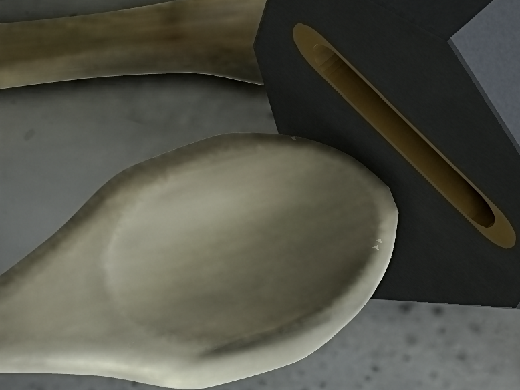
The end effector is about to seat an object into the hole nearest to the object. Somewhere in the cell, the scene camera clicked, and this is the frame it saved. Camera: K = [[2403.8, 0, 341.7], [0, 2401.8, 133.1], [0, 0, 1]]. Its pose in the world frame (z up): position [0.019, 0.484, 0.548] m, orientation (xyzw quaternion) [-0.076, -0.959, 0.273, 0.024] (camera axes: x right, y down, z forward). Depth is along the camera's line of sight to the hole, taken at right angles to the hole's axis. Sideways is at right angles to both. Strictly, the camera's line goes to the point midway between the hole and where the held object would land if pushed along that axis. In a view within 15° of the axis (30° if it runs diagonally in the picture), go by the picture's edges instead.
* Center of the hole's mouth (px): [402, 135]
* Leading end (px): [393, 200]
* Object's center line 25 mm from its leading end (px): [288, 235]
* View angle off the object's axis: 80.0°
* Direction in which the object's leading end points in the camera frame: [0.94, -0.31, 0.16]
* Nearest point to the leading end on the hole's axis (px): [392, 144]
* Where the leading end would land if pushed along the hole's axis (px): [403, 192]

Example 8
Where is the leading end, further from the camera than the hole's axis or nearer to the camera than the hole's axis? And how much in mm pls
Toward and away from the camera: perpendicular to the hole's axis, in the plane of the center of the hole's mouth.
21 mm further

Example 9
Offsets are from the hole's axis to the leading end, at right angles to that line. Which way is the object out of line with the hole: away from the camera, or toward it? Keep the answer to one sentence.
It is out of line away from the camera.

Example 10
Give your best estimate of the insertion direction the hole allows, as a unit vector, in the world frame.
[-0.80, -0.60, 0.00]

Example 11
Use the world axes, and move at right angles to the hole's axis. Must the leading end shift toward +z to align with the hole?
Yes

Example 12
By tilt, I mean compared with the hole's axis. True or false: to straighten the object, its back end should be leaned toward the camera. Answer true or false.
true

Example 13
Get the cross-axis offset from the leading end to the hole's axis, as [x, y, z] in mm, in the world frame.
[0.6, -0.8, 23.0]

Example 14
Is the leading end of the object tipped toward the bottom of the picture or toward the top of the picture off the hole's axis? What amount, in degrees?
23.2° down
